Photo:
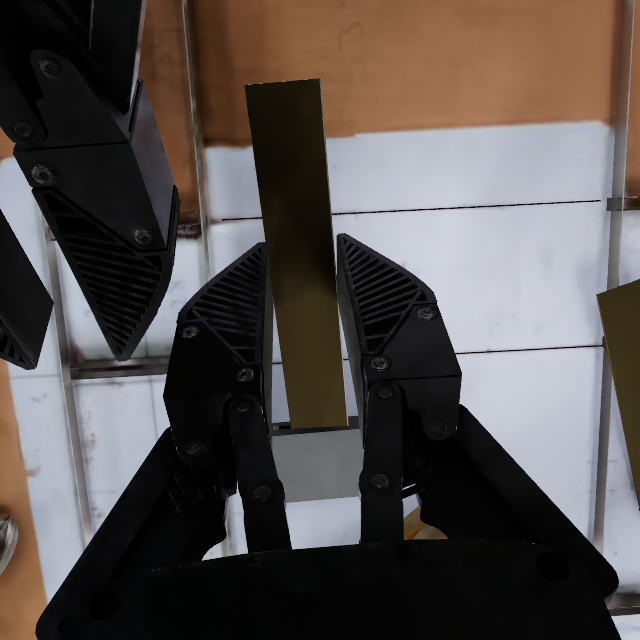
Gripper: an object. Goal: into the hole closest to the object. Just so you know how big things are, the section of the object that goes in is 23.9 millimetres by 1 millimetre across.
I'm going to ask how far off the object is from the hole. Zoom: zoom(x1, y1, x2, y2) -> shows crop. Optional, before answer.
zoom(210, 190, 460, 440)
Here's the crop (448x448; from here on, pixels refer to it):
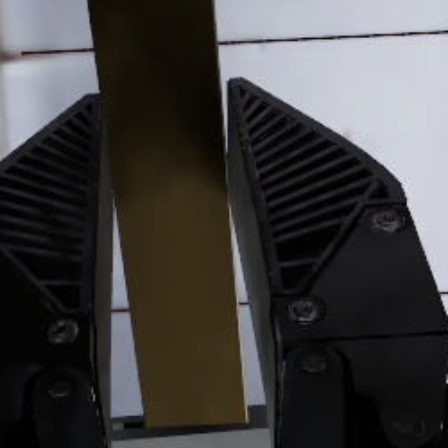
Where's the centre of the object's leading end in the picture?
[196, 424]
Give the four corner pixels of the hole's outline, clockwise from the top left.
[122, 423], [226, 414], [227, 420], [122, 429]
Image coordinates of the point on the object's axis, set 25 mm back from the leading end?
[186, 332]
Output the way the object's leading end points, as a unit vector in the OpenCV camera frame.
[0.09, 0.88, 0.46]
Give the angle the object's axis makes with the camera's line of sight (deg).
52
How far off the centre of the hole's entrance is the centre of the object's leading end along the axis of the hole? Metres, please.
0.0044 m
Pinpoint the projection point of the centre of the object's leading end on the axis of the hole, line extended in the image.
[173, 408]
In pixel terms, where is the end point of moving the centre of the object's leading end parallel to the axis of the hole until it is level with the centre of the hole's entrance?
[197, 437]
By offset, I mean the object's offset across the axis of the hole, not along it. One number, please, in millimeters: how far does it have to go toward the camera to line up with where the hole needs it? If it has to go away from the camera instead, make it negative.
-5.8 mm
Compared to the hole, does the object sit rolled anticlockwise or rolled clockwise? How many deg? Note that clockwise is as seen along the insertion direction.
5° clockwise
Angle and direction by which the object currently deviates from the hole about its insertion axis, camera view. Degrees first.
5° clockwise
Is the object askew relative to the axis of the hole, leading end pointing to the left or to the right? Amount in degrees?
1° right
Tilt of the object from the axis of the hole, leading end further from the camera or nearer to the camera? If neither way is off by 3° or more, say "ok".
nearer
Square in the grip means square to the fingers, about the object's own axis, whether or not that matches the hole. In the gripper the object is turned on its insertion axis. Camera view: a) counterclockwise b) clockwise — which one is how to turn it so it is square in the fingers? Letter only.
a
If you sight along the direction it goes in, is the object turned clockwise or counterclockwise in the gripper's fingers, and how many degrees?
Clockwise, 5 degrees
